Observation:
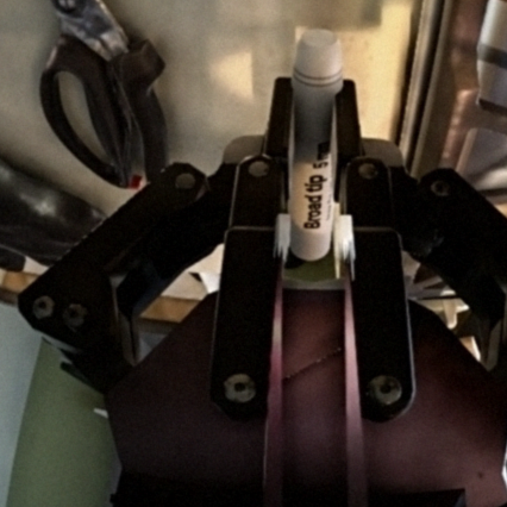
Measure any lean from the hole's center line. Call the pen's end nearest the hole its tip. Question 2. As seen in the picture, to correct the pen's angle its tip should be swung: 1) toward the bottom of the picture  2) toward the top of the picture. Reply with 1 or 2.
2

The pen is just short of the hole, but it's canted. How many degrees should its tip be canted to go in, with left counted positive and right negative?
-3°

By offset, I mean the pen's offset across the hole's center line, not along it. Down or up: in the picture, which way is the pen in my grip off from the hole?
up

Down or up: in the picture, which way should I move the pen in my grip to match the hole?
down

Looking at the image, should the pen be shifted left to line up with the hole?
Yes

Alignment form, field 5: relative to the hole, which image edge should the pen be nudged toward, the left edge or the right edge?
Left edge
